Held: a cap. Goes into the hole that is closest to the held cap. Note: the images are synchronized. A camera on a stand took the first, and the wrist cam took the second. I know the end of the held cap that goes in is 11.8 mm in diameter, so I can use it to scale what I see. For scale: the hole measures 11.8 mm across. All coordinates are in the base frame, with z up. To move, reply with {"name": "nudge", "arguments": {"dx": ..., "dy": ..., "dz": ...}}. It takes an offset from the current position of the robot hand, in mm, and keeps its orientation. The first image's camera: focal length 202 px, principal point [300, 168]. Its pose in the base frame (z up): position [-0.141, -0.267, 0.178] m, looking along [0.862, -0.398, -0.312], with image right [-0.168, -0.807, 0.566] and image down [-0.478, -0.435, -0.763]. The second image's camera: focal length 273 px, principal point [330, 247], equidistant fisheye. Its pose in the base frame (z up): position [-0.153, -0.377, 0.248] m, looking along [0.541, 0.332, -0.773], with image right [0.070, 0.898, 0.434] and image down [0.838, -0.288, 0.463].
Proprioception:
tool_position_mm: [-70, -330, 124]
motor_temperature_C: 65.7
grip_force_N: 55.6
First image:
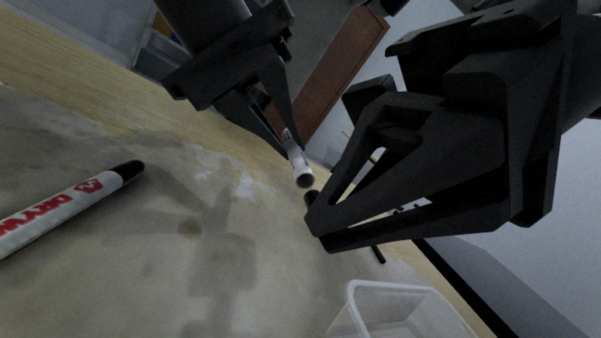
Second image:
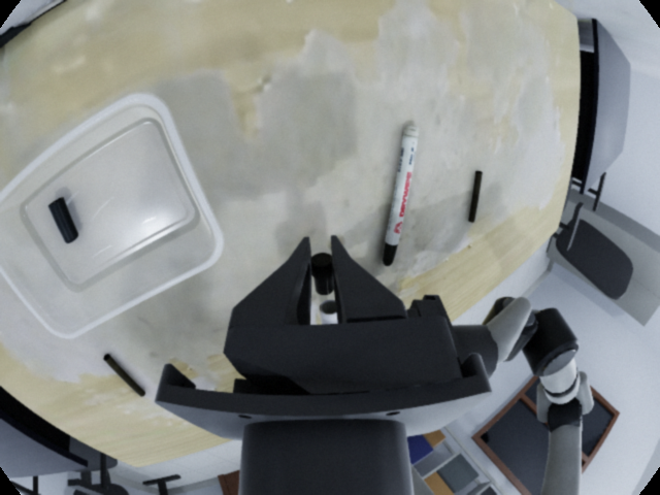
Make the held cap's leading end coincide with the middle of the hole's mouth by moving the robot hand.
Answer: {"name": "nudge", "arguments": {"dx": 16, "dy": 2, "dz": 1}}
